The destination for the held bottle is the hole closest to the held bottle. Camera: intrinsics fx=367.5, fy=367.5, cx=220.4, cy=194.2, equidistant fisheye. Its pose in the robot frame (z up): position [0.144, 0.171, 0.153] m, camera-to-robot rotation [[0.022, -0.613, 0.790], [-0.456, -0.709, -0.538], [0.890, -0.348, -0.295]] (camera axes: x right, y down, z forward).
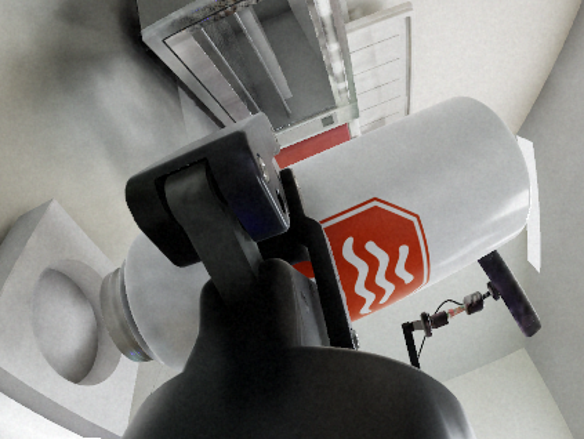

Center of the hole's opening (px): (81, 321)
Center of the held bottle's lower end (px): (127, 316)
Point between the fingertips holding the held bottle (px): (307, 254)
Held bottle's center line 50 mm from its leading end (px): (203, 290)
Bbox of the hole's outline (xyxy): [30, 258, 123, 385]
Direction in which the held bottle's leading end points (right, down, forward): [-0.91, 0.39, 0.12]
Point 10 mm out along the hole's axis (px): (93, 318)
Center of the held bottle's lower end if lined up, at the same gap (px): (109, 314)
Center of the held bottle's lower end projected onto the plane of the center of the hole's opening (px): (100, 323)
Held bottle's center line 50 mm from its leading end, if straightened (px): (200, 298)
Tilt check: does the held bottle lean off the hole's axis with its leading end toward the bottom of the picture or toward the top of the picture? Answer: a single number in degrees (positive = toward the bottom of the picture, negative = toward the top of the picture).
4.1
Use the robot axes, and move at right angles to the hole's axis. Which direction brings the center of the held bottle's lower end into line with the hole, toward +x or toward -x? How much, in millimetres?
-x, 7.9 mm
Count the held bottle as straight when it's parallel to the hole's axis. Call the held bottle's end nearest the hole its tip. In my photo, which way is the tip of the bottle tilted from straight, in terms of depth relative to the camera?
Toward the camera
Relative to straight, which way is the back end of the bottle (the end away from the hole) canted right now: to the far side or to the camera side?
Far side
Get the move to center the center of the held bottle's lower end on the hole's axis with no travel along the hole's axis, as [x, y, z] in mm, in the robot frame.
[-7.9, 14.6, 0.0]
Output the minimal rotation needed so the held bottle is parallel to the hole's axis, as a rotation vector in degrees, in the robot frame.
[-4, -9, 0]
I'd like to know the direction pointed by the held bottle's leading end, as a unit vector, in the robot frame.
[-0.16, 0.08, -0.98]
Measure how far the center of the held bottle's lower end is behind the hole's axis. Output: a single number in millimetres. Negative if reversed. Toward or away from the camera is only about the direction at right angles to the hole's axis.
16.2
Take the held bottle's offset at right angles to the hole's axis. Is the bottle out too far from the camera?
Yes
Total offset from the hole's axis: 16.6 mm
